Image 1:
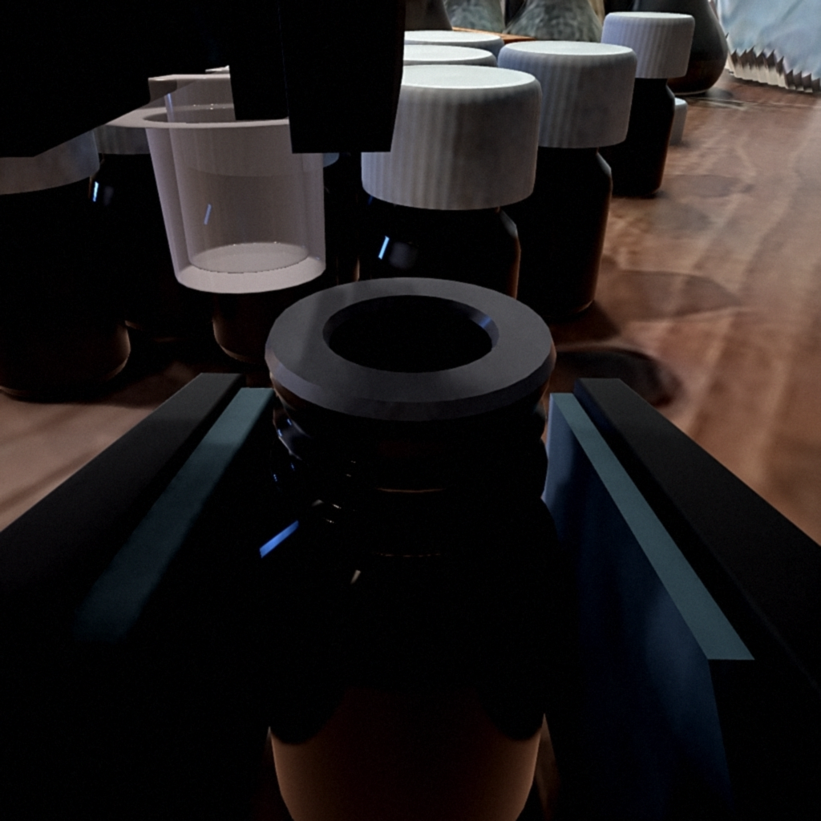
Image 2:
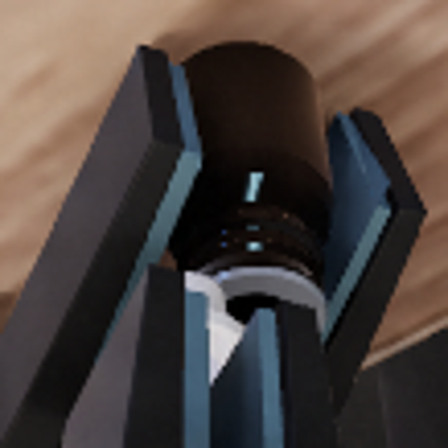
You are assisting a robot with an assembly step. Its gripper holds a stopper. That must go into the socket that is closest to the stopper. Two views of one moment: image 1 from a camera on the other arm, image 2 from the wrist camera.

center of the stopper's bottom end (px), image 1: [252, 271]
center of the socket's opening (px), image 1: [410, 330]
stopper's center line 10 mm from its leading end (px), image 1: [234, 113]
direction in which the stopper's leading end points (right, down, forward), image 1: [0.02, 0.89, 0.45]
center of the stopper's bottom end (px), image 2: [184, 302]
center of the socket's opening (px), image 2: [253, 323]
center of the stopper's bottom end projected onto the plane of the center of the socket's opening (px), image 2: [184, 286]
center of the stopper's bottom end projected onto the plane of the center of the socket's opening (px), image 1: [255, 306]

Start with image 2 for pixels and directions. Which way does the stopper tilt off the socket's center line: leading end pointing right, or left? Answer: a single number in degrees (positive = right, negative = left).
-1

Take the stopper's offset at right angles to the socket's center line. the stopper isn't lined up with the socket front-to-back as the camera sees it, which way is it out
forward, toward the camera

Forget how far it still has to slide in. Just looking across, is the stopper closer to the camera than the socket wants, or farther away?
closer

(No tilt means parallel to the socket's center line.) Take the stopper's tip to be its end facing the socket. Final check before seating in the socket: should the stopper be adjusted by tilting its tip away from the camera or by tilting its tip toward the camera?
It should be adjusted by tilting its tip 5° toward the camera.

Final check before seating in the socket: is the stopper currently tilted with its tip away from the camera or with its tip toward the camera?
It is tilted with its tip 5° away from the camera.

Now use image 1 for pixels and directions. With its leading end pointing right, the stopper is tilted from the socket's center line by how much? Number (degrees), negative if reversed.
1

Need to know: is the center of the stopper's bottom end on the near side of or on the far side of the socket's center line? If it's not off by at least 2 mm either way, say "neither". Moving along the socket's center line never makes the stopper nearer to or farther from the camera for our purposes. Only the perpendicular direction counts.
far side

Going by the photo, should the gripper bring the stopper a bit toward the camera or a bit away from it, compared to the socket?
A bit toward the camera, 4.6 mm.
